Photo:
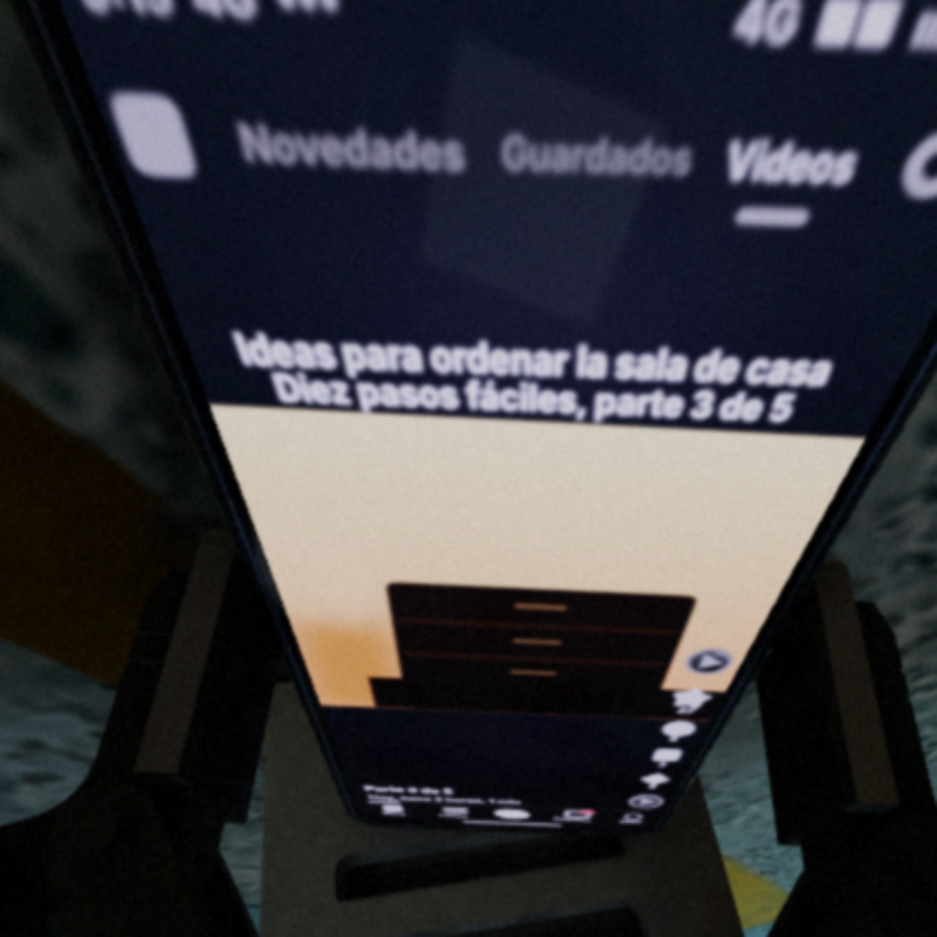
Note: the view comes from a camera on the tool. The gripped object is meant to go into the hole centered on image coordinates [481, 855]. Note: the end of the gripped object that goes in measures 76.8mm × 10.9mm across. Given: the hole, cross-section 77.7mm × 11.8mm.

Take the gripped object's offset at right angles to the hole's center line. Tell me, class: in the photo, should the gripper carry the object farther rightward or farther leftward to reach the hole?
It should carry it farther leftward.

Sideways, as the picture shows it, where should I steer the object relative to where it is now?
Further left

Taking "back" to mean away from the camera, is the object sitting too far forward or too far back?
too far back

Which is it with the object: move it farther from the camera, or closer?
Move it closer to the camera, 3.9 mm.

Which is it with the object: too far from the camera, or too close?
Too far from the camera, 3.9 mm.

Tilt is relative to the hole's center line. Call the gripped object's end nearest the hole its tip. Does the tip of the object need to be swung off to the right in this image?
Yes.

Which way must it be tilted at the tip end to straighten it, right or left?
right

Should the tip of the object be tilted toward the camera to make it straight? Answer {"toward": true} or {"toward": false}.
{"toward": false}

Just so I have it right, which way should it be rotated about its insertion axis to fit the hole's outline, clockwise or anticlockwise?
Anticlockwise

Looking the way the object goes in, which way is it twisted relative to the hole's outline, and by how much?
Clockwise, 9.6°
